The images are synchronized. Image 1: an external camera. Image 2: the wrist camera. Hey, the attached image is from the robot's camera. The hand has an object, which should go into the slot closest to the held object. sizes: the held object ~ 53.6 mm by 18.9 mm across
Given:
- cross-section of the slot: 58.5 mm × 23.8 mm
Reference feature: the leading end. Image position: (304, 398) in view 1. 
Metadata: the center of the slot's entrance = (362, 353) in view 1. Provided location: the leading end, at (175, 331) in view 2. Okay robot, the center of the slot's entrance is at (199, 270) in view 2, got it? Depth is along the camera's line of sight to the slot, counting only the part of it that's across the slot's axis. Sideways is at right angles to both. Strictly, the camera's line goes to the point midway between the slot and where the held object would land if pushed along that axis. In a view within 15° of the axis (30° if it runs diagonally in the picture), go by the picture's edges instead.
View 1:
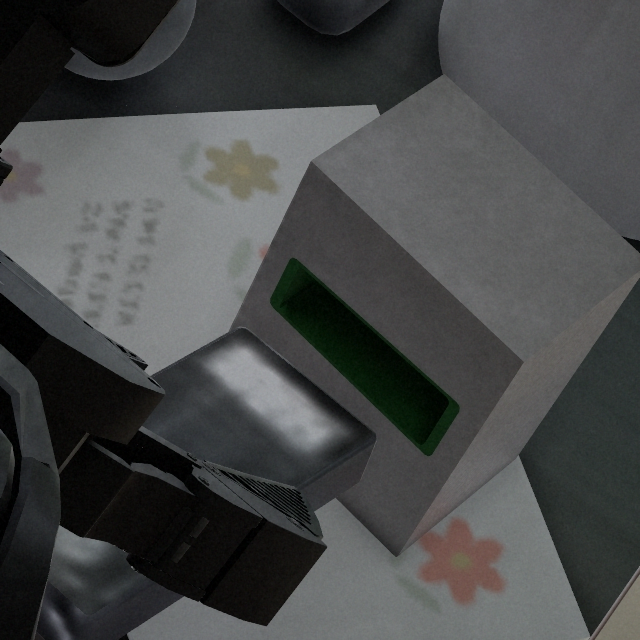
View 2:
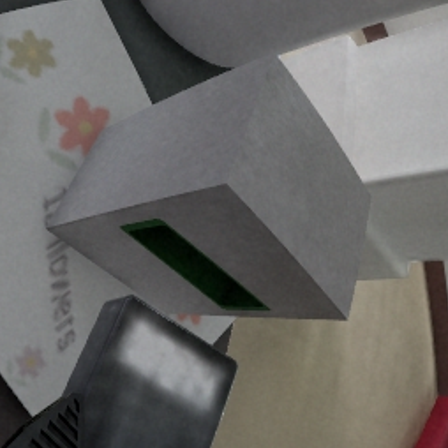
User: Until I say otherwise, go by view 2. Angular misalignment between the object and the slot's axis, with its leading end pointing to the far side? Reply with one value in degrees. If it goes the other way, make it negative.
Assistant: 5
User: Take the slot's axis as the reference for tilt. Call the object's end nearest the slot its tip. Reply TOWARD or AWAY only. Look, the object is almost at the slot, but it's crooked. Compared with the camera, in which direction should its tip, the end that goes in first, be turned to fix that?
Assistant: TOWARD
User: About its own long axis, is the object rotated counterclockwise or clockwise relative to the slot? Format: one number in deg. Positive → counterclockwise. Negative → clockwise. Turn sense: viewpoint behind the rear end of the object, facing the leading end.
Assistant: 8
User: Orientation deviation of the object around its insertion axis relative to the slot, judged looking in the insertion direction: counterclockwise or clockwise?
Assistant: counterclockwise
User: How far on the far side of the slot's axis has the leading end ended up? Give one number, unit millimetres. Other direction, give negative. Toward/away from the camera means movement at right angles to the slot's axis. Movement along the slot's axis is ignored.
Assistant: 0.5
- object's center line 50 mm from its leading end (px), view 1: (178, 474)
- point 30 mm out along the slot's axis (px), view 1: (293, 405)
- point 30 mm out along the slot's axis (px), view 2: (171, 342)
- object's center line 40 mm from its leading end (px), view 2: (134, 434)
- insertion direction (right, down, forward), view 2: [0.37, -0.87, 0.33]
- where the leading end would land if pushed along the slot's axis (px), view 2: (199, 271)
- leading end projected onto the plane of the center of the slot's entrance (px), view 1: (362, 355)
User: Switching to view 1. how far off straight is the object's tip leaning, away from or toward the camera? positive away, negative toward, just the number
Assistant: +3°
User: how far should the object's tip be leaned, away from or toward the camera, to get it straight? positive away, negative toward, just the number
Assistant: -3°
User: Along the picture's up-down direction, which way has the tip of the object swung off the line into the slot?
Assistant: Downward
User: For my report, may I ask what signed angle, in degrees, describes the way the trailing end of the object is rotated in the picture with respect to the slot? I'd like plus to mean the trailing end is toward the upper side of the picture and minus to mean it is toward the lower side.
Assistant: +4°
